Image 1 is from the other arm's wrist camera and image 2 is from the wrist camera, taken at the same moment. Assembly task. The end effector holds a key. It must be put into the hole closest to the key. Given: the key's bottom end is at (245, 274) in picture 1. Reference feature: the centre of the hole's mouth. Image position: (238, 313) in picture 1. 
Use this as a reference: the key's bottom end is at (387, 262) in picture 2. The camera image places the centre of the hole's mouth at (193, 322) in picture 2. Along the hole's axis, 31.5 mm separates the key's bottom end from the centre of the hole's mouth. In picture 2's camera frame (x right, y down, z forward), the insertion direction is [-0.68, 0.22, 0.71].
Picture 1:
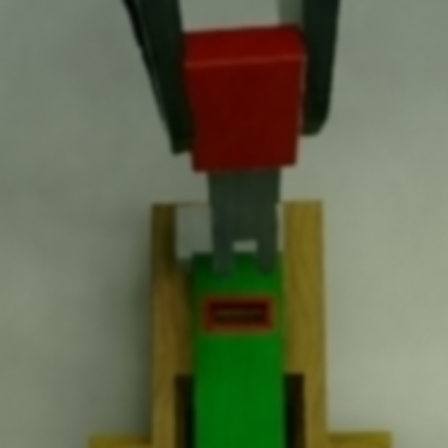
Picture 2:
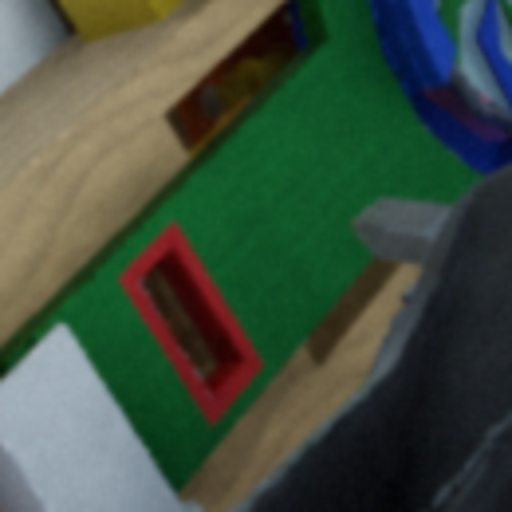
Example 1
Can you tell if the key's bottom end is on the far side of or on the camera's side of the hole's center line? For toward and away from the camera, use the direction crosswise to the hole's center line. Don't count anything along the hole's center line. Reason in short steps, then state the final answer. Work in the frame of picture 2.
Picture 2: leading end at (387, 262), hole at (193, 322)
Picture 1: leading end at (245, 274), hole at (238, 313)
Let g be the gap along the axis, d the offset away from picture 2's camera, and s the offset downward in picture 2
s ≈ -4.2 mm
In picture 2 it looks 22.6 mm out along the axis: 0.65 g + 0.76 d + 0.01 s = 22.6
In picture 1 it looks 9.4 mm out along the axis: 0.43 g - 0.76 d + 0.49 s = 9.4
Solving: g = 31.6 mm, d = 2.8 mm
Answer: Far side
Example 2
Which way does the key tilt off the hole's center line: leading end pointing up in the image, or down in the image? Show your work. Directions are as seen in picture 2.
Leading end at (387, 262)
10 mm back along its center line: (438, 270)
If it were straight, that would be at (453, 253)
The difference has a component of 15.5 px down in the image
At about 9.29 px/mm, that's 15.5 / 9.29 = 1.7 mm
Its tail end leans asin(1.7 / 10) = 10° that way, so its leading end points up in the image
Answer: Up
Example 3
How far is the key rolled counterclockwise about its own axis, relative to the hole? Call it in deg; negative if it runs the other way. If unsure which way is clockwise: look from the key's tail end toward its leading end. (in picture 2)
3
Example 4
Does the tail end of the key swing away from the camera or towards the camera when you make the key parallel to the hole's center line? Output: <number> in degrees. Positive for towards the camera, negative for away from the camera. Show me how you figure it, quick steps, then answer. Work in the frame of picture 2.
Leading end at (387, 262)
10 mm back along its center line: (438, 270)
If it were straight, that would be at (453, 253)
The difference has a component of 14.7 px towards the camera
At about 5.99 px/mm, that's 14.7 / 5.99 = 2.5 mm
Its tail end leans asin(2.5 / 10) = 14° that way, so its leading end points away from the camera
Answer: -14
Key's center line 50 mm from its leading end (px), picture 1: (242, 55)
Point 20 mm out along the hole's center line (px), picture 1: (237, 280)
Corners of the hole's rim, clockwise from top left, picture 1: (210, 304), (265, 303), (266, 323), (210, 324)
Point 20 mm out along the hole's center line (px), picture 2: (304, 310)
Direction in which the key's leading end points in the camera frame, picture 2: [-0.49, 0.05, 0.87]
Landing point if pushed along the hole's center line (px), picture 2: (205, 287)
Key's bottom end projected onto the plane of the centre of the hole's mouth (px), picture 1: (244, 327)
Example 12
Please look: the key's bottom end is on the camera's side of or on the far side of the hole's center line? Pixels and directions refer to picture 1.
Camera's side
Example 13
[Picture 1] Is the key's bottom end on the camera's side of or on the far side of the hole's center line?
Camera's side
